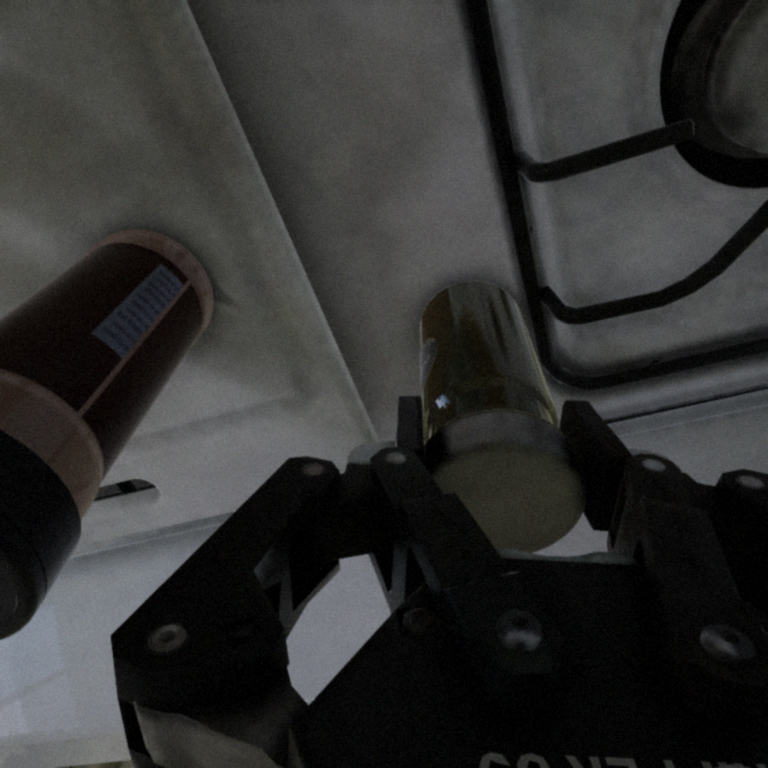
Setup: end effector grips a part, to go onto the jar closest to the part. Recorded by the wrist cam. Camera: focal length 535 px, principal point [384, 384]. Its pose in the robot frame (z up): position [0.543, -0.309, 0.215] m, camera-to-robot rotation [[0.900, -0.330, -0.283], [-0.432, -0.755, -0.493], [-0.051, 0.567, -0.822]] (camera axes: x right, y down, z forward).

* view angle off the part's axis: 43°
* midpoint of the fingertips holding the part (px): [487, 423]
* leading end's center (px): [495, 471]
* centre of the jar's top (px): [494, 456]
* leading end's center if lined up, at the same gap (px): [498, 482]
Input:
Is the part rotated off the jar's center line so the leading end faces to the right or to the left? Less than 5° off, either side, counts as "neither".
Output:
neither
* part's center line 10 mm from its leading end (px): [499, 496]
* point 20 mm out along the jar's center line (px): [502, 504]
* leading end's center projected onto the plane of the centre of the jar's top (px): [490, 445]
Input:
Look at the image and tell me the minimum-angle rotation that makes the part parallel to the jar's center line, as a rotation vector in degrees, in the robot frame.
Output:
[1, 0, 0]
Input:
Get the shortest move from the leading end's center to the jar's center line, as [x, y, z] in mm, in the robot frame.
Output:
[-0.5, -4.6, 0.0]
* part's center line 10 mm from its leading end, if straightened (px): [499, 496]
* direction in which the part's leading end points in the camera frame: [0.06, -0.56, 0.83]
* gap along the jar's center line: 11.1 mm
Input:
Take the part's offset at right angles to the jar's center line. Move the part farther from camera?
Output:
Yes
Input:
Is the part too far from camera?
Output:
No
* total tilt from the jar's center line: 1°
